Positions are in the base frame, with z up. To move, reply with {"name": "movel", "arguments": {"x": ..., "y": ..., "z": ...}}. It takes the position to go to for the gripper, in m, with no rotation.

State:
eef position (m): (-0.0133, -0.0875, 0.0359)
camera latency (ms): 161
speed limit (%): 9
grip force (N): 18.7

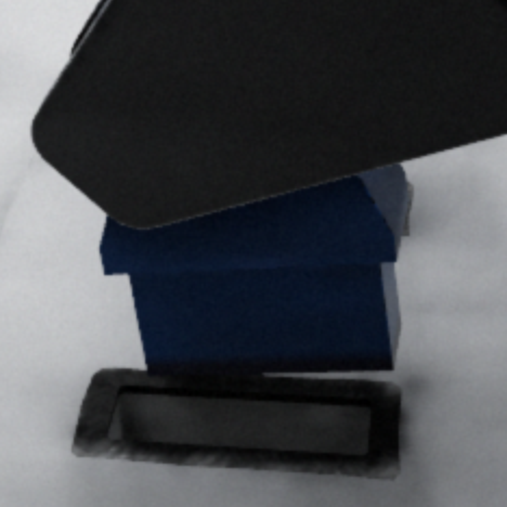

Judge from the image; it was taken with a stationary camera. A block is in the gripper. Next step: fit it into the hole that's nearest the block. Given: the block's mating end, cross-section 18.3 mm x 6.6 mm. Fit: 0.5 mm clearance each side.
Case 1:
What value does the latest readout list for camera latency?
161 ms
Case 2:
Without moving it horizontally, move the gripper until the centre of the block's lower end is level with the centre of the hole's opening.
{"name": "movel", "arguments": {"x": -0.0133, "y": -0.0875, "z": 0.0318}}
